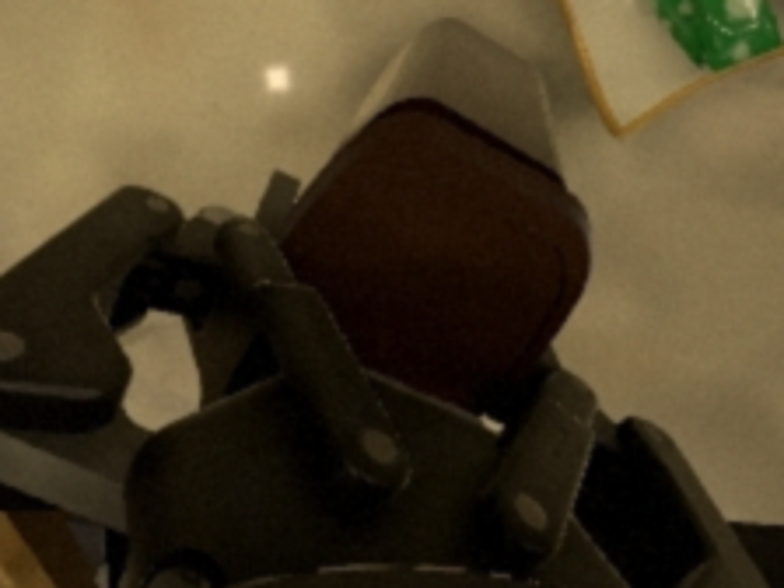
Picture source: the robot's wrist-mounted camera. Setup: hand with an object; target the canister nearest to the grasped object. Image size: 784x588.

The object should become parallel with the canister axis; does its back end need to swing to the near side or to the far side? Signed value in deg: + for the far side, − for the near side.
0

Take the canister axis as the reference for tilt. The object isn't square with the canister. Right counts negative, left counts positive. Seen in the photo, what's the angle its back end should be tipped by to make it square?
6°

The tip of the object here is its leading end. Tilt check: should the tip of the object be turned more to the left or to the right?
right
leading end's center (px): (389, 310)
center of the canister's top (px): (398, 270)
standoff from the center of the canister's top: 18 mm
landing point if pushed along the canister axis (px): (399, 272)
